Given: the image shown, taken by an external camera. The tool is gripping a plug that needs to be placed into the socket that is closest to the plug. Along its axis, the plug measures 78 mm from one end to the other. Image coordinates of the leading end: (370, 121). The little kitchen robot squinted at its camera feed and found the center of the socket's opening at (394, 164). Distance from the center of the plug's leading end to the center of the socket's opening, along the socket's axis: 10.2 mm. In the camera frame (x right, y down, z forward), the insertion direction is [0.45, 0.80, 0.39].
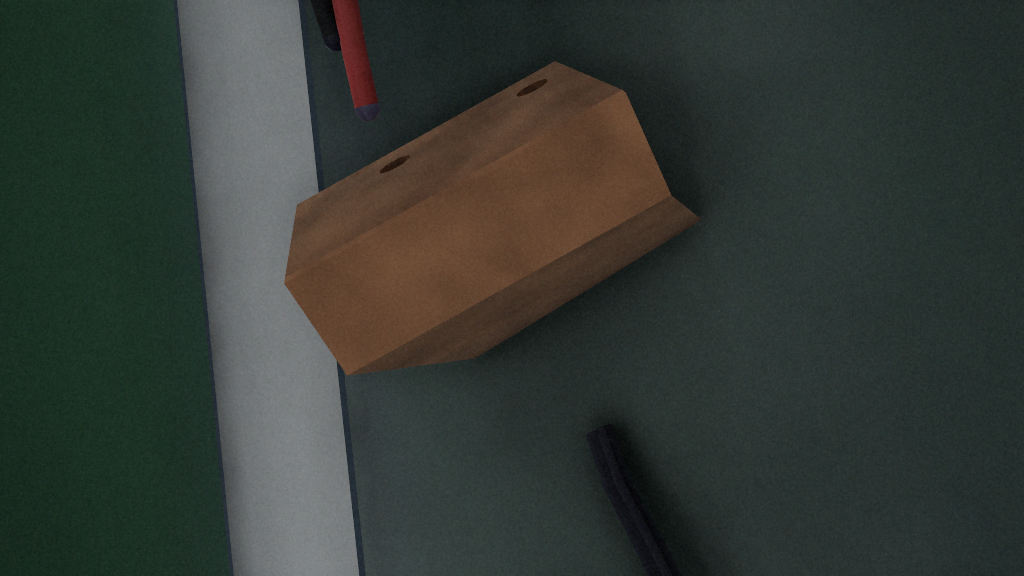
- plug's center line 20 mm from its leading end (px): (344, 22)
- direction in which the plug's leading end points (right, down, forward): [0.25, 0.96, 0.15]
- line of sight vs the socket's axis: 77.9 degrees
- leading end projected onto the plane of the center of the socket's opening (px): (395, 163)
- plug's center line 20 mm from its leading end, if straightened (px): (318, 31)
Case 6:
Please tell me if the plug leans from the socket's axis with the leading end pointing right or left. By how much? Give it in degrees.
left, 15.2 degrees
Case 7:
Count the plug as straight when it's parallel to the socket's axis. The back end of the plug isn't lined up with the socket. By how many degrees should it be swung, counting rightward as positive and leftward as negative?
-15.2°
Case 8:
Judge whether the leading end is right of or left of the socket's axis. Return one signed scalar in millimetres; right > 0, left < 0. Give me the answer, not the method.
+0.2
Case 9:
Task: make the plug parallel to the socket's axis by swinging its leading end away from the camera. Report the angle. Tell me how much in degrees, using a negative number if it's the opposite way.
+13.1
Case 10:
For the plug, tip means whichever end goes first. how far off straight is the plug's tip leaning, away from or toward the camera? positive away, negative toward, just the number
-13.1°
